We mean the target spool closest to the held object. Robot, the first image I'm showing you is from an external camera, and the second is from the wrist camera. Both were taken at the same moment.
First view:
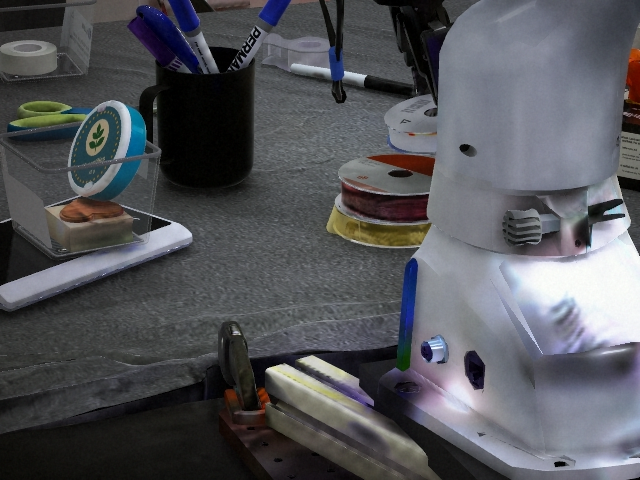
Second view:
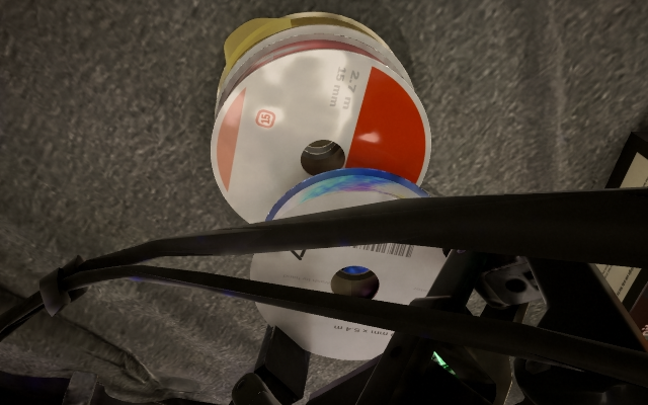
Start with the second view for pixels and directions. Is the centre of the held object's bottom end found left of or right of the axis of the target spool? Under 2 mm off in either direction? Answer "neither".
Right

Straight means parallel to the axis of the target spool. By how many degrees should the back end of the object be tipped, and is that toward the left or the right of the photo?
6°, toward the right.

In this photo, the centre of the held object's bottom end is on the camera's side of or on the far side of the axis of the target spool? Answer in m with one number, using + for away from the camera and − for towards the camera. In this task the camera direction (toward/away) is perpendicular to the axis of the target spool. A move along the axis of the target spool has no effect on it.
0.0293

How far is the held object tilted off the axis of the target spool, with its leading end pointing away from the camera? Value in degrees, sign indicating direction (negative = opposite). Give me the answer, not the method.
7

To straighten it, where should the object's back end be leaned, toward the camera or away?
It should be leaned away from the camera.
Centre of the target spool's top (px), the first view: (400, 173)
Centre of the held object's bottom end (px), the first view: (439, 134)
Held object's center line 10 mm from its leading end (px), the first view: (437, 122)
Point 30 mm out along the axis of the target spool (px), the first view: (401, 136)
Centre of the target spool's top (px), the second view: (322, 160)
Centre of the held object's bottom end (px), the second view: (354, 255)
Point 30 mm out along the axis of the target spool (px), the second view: (329, 198)
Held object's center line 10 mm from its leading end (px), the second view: (355, 270)
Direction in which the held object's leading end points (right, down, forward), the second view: [0.04, -0.48, 0.87]
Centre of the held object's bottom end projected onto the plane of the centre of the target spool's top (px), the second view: (344, 209)
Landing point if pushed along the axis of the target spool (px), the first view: (438, 175)
